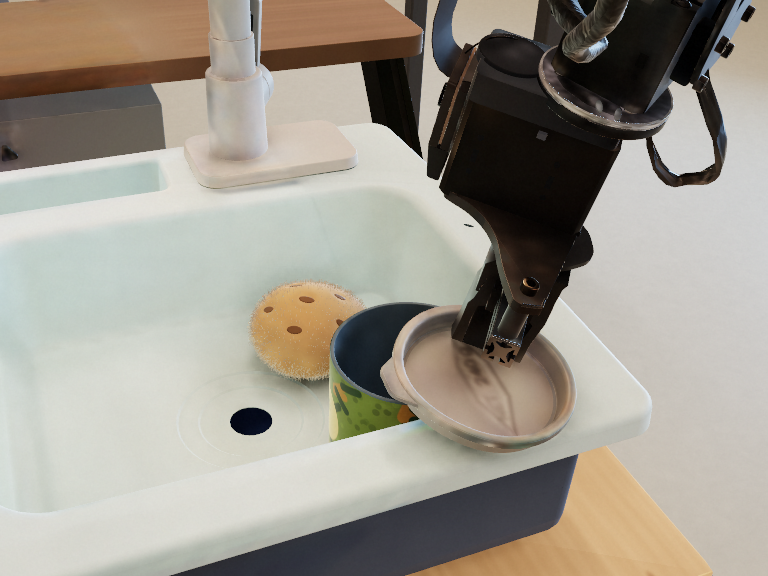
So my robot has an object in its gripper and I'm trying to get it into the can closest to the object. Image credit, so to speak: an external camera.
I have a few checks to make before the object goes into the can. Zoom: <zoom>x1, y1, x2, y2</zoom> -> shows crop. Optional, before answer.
<zoom>210, 106, 680, 576</zoom>
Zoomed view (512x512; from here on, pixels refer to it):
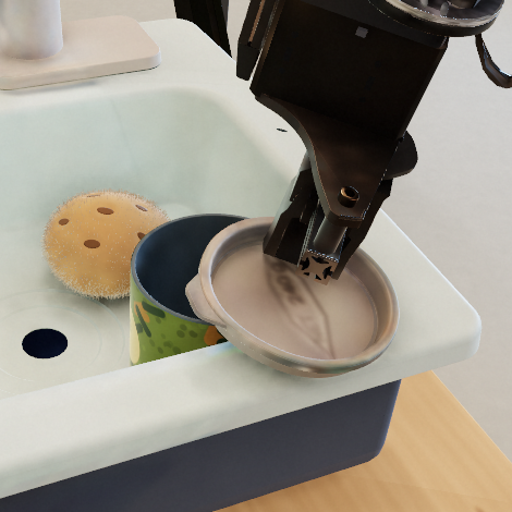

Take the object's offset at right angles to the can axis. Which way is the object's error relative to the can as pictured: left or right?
Right

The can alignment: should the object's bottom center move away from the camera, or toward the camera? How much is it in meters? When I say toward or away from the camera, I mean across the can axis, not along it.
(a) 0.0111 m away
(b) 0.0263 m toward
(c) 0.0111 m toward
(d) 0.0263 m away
d

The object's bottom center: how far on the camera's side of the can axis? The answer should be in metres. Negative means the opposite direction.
+0.0263

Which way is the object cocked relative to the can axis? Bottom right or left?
Left

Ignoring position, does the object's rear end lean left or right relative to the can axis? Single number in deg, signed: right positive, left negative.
+12

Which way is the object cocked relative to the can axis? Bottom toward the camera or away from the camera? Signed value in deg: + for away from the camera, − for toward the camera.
+5

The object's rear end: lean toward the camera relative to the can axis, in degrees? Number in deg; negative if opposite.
+5
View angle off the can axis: 52°
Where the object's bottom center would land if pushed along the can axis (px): (289,322)
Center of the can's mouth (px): (221,264)
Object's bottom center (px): (292,305)
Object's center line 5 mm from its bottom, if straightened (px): (293,293)
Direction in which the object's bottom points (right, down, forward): [-0.23, 0.74, 0.64]
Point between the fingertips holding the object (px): (308,244)
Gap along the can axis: 0.0073 m
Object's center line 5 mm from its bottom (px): (296,295)
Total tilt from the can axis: 13°
